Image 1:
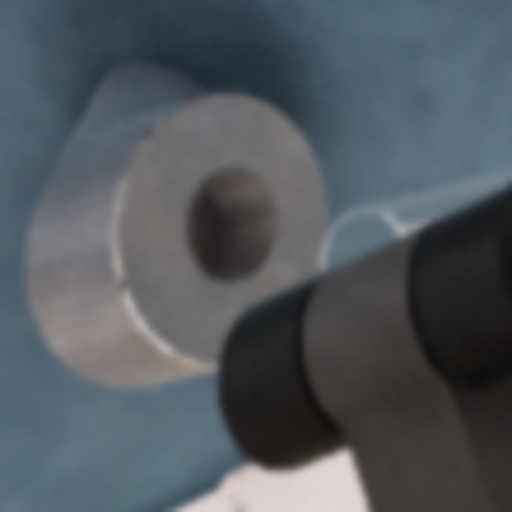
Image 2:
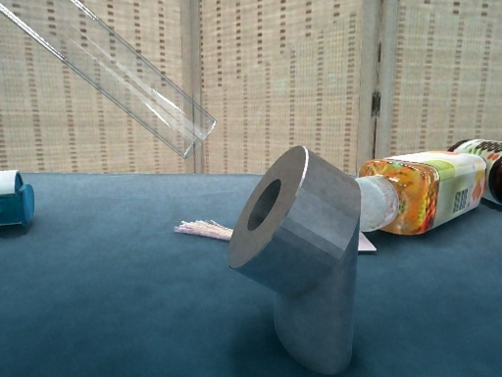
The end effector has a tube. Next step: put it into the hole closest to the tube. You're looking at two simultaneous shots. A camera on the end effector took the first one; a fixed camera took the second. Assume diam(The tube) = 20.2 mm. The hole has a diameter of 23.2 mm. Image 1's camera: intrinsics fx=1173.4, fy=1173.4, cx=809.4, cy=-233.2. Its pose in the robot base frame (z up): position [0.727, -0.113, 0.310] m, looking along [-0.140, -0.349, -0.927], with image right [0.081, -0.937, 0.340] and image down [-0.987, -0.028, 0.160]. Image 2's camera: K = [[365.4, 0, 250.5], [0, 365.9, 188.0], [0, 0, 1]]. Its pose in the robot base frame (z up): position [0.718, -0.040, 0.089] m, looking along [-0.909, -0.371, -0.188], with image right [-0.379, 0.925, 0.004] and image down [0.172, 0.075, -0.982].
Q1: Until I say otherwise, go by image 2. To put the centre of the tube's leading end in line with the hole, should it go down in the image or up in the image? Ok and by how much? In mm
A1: 9.0 mm down

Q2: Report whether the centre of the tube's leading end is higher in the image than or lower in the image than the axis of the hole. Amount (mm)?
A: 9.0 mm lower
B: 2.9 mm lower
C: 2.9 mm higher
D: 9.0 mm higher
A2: D

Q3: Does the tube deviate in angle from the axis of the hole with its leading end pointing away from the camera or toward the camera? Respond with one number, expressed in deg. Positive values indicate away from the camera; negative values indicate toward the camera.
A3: 6

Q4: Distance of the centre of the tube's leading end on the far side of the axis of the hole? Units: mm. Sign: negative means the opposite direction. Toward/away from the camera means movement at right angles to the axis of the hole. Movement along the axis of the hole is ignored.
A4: 10.2

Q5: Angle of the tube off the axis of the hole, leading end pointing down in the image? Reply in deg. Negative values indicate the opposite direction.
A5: 8
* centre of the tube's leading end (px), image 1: (363, 260)
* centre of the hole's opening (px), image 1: (233, 223)
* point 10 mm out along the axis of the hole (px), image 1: (269, 213)
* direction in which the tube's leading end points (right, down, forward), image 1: [-0.82, 0.34, 0.46]
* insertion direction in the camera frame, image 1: [-0.90, 0.33, 0.30]
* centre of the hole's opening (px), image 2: (263, 204)
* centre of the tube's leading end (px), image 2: (200, 140)
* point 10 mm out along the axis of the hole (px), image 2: (242, 191)
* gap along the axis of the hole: 33.0 mm
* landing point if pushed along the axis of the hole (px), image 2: (269, 182)
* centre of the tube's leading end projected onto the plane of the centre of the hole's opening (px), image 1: (238, 292)

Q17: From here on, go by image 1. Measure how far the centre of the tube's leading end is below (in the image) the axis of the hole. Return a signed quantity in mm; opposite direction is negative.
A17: 13.6

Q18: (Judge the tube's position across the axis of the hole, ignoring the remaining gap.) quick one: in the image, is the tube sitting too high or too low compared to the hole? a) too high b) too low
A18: b

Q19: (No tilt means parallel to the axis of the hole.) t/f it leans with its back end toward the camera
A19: true

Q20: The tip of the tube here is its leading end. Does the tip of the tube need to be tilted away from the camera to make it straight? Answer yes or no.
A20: no
